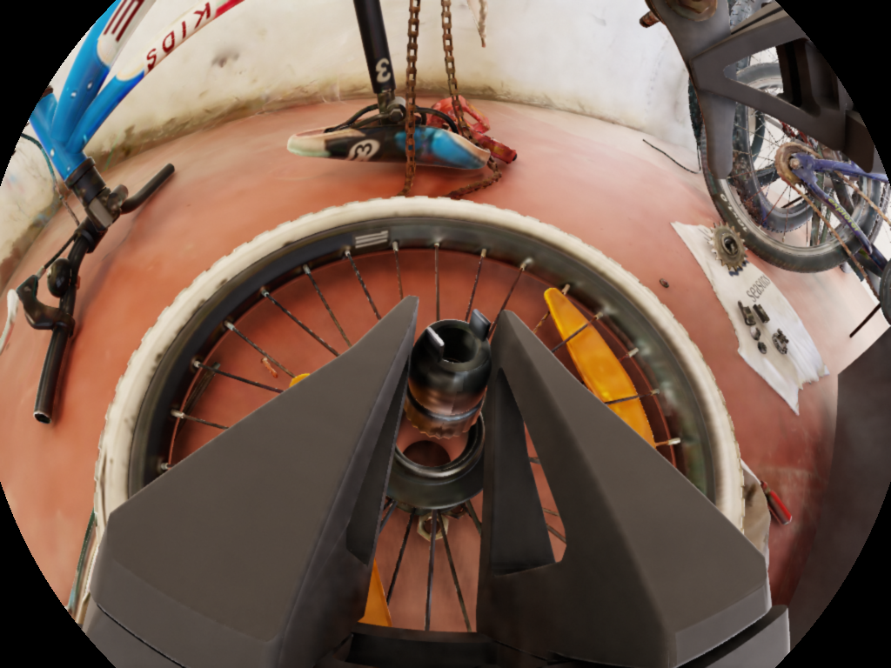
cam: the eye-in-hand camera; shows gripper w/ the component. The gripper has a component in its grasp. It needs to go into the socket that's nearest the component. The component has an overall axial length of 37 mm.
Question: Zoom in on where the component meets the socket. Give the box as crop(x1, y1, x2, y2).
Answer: crop(350, 320, 570, 540)
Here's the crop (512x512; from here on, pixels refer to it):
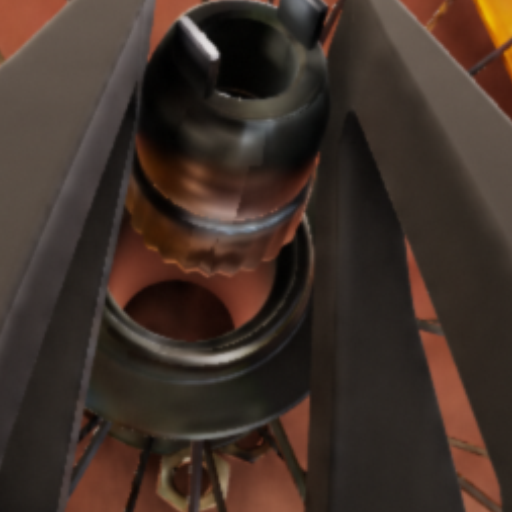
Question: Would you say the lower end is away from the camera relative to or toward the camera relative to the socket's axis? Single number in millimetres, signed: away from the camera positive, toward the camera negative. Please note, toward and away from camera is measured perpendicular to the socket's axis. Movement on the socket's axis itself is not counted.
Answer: 0.0
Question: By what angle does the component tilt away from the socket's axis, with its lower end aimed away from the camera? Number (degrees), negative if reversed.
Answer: -8.0
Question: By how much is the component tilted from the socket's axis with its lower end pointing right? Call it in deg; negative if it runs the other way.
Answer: -0.6
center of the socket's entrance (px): x=191, y=244
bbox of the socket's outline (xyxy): [81, 146, 300, 350]
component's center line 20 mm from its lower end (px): x=231, y=117
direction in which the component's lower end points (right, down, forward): [-0.13, 0.69, 0.72]
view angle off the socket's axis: 20.0 degrees
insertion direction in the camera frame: [-0.09, 0.58, 0.81]
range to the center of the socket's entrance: 11.8 cm
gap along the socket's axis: 16.7 mm
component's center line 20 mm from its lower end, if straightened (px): x=225, y=136
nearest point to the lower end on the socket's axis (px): x=199, y=202
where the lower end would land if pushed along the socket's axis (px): x=202, y=246
